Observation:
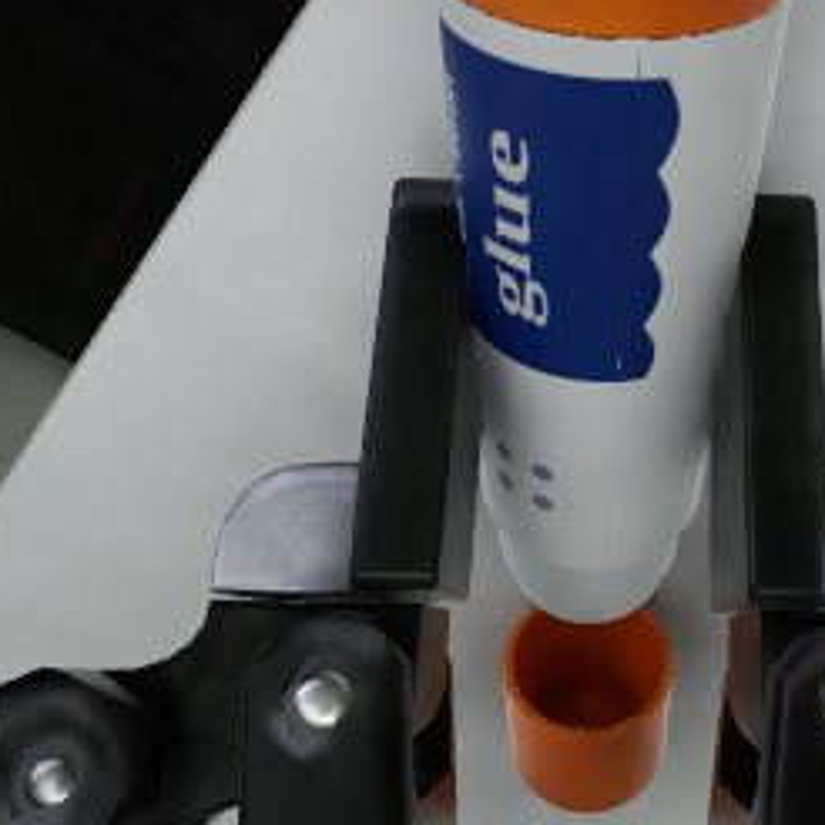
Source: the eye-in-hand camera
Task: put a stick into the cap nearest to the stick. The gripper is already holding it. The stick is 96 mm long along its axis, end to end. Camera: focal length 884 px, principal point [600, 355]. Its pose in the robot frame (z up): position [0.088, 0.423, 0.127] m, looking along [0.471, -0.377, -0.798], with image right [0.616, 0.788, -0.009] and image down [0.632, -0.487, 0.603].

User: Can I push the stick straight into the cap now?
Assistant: No. Tilt the stick's rear end 7° away from the camera, pivoting on its leading end. Shift the stick 3 mm away from the camera. Then guide it straight in.
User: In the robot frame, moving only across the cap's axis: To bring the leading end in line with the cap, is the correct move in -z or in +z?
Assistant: -z
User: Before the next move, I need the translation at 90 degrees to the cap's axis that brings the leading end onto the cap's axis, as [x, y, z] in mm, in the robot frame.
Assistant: [0.1, 0.1, -2.8]
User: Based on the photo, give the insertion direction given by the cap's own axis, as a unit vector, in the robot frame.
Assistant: [0.78, -0.63, 0.00]
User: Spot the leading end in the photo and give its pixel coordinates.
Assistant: [588, 553]
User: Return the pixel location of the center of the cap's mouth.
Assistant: [588, 657]
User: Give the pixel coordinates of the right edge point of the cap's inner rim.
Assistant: [664, 658]
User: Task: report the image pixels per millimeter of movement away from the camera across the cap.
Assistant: 5.5
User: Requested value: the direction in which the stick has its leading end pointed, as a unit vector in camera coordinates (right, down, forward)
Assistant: [-0.04, 0.72, 0.69]
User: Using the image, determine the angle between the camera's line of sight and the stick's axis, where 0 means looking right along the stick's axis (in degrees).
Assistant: 34°
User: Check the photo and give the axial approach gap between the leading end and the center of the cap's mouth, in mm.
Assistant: 28 mm
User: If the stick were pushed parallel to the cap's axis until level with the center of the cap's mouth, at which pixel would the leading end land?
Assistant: [587, 673]
